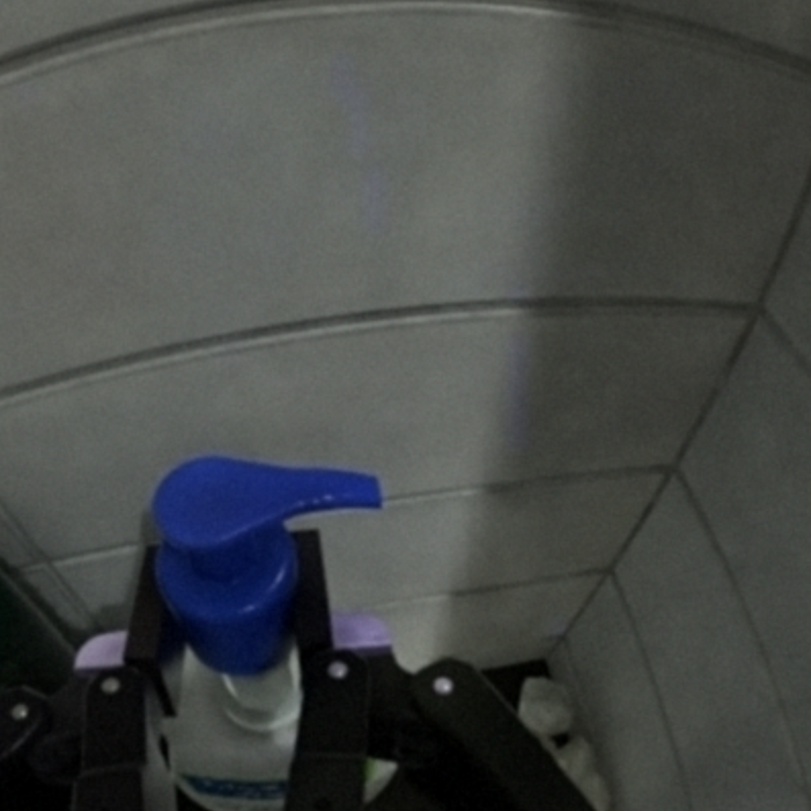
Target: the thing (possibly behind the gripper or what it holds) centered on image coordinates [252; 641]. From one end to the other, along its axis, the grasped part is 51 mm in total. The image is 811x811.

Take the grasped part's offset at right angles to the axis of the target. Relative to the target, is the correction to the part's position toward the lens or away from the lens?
Away from the lens
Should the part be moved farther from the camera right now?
Yes
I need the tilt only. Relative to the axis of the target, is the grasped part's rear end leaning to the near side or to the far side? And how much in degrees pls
Near side, 1°
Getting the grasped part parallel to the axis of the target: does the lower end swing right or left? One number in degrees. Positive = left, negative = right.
-1
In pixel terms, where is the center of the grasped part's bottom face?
(242, 619)
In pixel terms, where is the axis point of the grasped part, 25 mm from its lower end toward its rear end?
(227, 569)
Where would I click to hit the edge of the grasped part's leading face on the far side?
(226, 568)
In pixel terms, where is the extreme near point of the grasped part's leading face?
(260, 673)
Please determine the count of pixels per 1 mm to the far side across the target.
3.2
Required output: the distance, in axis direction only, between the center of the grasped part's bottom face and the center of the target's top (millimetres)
25.2 mm
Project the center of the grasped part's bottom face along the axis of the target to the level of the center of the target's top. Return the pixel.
(255, 657)
